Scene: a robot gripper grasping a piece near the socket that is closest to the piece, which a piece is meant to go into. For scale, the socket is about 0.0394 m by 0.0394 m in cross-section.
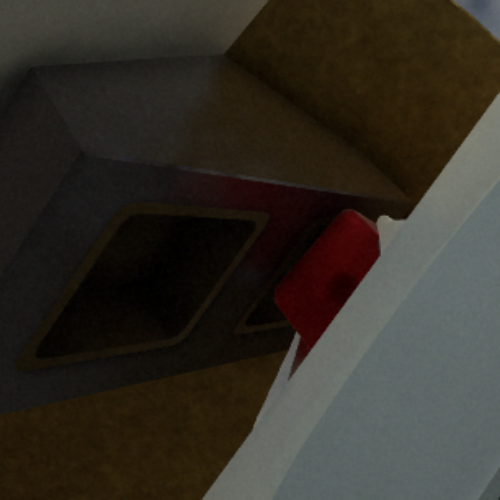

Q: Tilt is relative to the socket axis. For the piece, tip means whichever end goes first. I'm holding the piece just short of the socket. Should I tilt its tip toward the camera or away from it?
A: Toward the camera.
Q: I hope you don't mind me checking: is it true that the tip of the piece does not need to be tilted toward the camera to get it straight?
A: No
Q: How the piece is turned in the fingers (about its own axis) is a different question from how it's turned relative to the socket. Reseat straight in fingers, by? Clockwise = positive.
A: -6°
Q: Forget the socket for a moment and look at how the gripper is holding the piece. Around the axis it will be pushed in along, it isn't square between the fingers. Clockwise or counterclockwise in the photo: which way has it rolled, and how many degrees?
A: clockwise, 6 degrees
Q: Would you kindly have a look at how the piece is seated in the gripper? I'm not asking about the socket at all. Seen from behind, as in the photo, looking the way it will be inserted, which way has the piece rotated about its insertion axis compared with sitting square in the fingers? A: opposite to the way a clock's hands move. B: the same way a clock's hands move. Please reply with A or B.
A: B
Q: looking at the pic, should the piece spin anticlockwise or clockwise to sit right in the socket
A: anticlockwise
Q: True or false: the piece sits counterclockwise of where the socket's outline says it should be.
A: False.
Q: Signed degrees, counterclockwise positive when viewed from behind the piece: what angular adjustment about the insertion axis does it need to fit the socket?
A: +13
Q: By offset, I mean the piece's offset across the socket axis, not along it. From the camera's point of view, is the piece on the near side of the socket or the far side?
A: The near side.
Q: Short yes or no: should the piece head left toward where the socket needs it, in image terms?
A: Yes
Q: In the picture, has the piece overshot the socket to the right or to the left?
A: It has overshot to the right.
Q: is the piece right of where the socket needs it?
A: yes
